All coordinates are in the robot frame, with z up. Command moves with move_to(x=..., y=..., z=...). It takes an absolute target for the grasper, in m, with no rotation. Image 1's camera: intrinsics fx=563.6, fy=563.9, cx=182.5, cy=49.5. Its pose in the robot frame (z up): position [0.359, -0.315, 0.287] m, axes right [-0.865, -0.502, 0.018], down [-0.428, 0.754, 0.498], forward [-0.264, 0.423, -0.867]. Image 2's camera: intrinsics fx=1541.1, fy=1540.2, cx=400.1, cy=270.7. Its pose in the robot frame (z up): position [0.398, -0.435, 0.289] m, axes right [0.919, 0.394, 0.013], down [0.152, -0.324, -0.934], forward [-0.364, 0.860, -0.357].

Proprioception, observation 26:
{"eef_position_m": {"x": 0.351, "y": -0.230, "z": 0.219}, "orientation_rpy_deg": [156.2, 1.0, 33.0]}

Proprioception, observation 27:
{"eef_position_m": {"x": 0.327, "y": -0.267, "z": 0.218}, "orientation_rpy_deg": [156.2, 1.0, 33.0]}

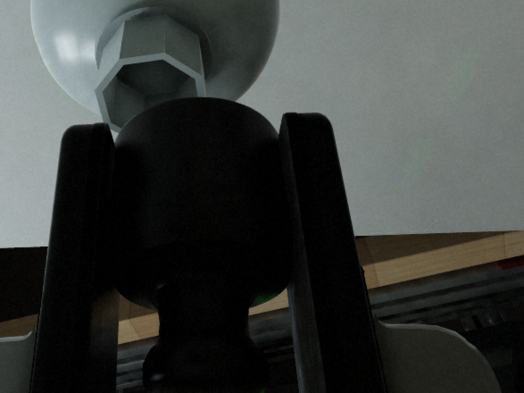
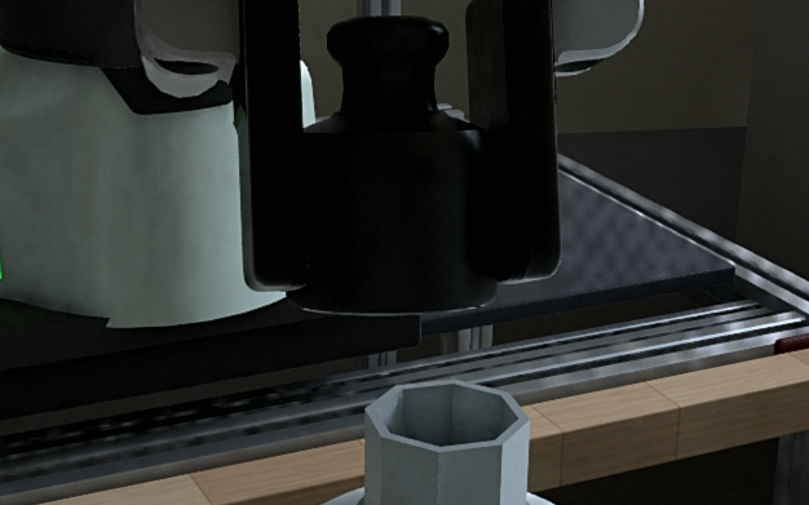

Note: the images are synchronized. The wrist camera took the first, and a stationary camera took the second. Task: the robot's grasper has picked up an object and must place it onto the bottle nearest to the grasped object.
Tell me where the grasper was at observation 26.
{"x": 0.351, "y": -0.230, "z": 0.219}
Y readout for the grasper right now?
-0.267
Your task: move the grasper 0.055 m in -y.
move_to(x=0.327, y=-0.322, z=0.218)
